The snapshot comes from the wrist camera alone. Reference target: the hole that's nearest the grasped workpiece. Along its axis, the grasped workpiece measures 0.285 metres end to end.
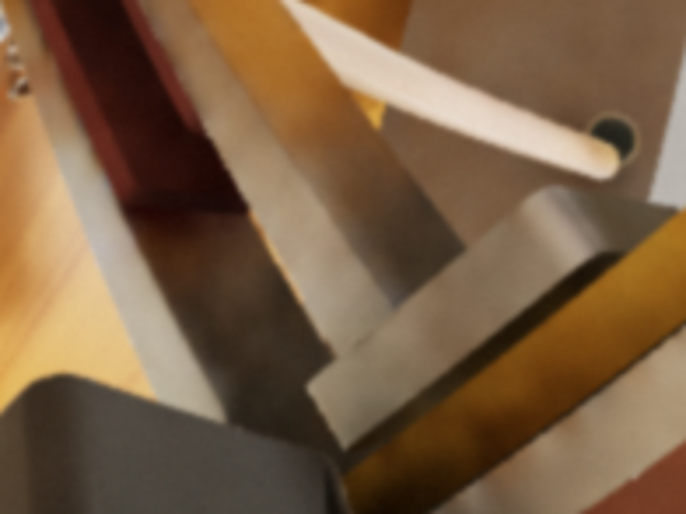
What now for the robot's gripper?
Tilt the grasped workpiece's rear end 6 degrees toward the viewer, pivoting on its leading end. Shift the grasped workpiece 5.6 mm toward the top of the picture. Then slide it straight in.
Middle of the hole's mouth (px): [612, 139]
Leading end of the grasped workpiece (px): [602, 161]
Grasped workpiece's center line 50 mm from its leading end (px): [491, 121]
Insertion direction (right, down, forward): [0.45, 0.19, 0.87]
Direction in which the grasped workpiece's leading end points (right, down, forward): [0.53, 0.24, 0.81]
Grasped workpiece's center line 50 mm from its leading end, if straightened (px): [513, 135]
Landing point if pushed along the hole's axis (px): [606, 162]
